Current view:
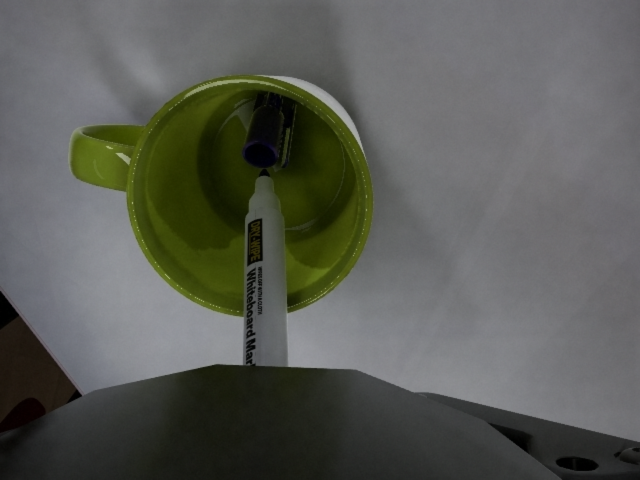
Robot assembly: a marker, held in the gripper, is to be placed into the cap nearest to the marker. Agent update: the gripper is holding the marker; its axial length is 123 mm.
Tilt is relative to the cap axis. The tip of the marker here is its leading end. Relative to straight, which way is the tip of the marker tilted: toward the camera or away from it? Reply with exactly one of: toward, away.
away
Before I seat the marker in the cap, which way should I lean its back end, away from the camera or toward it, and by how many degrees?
Away from the camera, by 4 degrees.
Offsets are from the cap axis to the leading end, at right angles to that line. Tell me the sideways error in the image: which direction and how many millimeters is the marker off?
Right, 3.1 mm
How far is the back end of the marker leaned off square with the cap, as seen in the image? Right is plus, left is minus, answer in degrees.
9°
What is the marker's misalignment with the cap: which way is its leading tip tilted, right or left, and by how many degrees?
Left, 9 degrees
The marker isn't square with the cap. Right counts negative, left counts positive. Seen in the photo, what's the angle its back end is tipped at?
-9°
